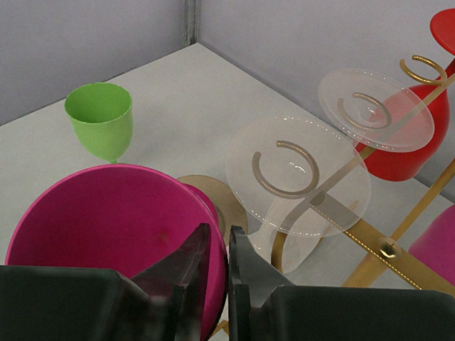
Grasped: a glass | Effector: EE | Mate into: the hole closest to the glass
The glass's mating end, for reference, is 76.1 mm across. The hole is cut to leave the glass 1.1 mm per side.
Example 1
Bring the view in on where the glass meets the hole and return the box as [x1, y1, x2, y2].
[80, 150, 270, 340]
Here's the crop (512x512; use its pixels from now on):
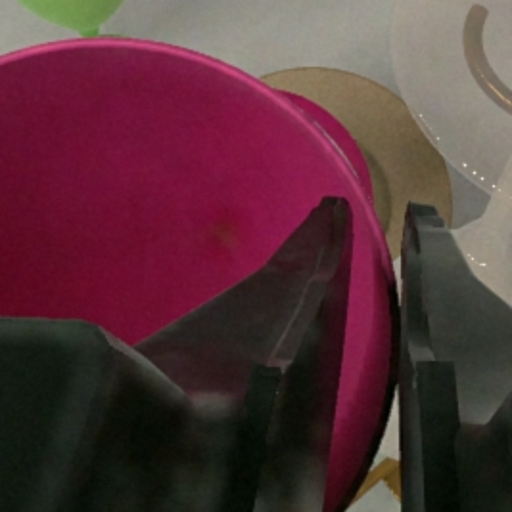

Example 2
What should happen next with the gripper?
Shift the glass 5 mm right and 13 mm toward the bottom of the picture. Then guide it straight in.

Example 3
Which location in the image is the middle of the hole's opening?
[310, 207]

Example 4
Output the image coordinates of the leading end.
[255, 204]

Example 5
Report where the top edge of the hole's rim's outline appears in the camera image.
[311, 126]

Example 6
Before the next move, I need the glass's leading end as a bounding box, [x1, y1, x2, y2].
[137, 88, 372, 323]

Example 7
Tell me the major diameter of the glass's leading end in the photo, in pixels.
239

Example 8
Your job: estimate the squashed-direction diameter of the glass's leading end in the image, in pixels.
234

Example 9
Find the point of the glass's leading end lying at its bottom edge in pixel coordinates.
[254, 324]

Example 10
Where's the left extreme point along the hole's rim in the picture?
[230, 207]

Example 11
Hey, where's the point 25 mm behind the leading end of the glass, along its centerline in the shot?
[244, 214]

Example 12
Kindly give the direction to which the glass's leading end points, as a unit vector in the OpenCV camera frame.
[-0.02, 0.06, 1.00]

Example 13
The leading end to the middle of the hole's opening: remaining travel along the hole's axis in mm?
Can't tell exactly from nearly end-on: roughly 115 to 161 mm. A look from the side would help.

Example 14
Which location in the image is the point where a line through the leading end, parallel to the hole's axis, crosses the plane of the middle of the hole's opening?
[299, 181]
